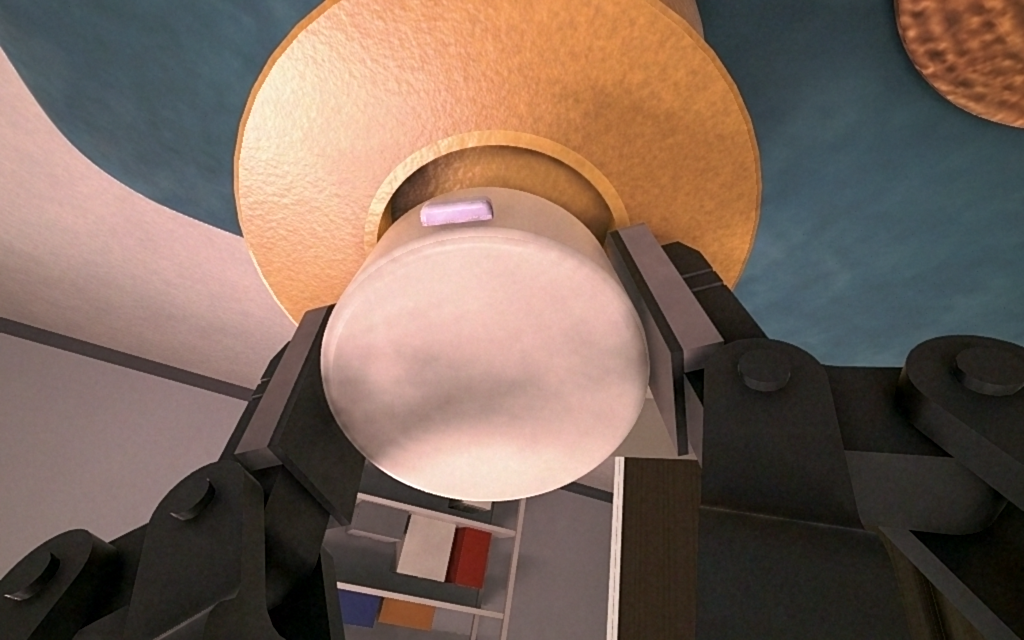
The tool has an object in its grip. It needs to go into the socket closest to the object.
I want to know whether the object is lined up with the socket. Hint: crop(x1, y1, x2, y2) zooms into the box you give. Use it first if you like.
crop(220, 80, 680, 540)
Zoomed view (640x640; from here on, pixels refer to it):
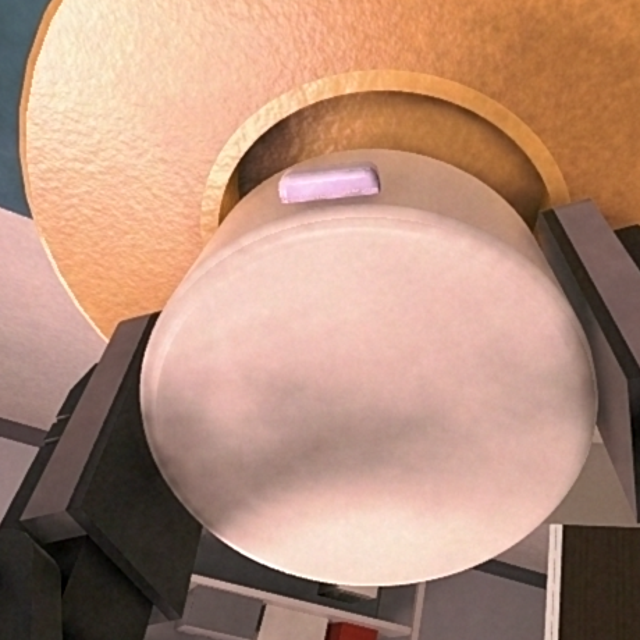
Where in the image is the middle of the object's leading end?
(376, 327)
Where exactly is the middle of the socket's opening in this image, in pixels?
(387, 255)
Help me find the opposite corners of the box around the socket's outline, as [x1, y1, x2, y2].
[218, 90, 555, 372]
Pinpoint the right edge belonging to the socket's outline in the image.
(552, 265)
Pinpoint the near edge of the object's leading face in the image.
(385, 148)
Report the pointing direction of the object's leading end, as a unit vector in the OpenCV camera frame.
[-0.02, -0.48, 0.88]
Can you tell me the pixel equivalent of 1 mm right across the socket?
6.0
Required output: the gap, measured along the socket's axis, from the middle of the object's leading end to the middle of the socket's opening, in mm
14.3 mm
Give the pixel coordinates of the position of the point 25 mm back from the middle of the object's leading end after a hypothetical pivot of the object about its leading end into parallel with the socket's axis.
(367, 459)
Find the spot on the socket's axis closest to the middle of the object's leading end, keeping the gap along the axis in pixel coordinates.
(384, 310)
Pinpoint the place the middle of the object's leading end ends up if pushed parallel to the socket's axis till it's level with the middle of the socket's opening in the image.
(379, 271)
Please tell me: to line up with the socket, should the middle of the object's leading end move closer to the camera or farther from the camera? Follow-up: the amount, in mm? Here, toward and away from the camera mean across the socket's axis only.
Closer, 3.4 mm
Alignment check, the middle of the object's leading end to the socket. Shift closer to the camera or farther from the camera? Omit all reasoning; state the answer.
Closer
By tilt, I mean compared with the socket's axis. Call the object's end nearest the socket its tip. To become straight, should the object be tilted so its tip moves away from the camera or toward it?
It should be tilted so its tip moves toward the camera.
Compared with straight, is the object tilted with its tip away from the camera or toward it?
It's tilted with its tip away from the camera.
